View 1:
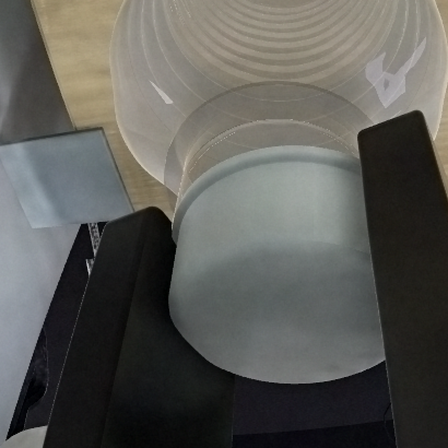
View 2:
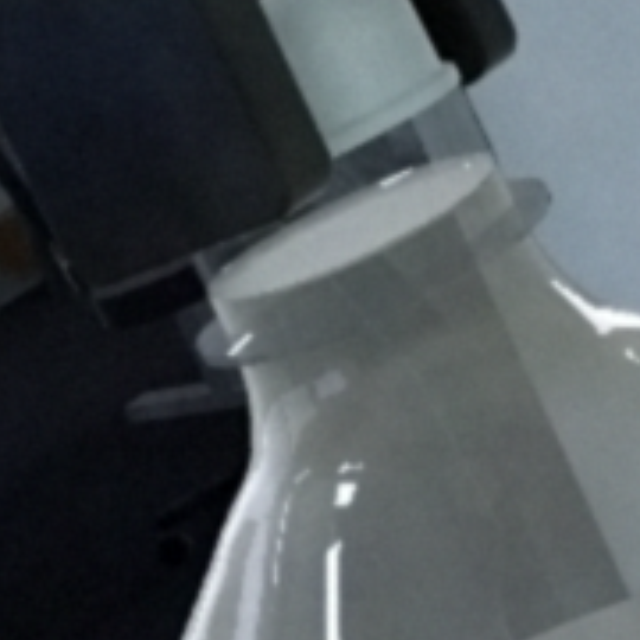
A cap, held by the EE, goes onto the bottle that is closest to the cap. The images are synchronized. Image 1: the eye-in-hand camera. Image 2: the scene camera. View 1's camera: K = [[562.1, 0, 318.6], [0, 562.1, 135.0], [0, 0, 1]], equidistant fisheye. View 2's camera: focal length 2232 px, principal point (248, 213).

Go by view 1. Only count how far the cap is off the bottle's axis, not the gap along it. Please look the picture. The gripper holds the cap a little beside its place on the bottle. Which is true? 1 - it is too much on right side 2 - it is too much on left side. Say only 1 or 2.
1
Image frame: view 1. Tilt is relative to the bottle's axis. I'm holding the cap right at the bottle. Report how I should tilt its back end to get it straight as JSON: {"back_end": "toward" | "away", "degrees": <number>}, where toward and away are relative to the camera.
{"back_end": "toward", "degrees": 3}
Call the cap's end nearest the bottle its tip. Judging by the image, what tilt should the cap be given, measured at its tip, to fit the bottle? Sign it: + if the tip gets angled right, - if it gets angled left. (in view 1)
-2°
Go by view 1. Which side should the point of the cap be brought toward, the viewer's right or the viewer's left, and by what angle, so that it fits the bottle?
The viewer's left, 2°
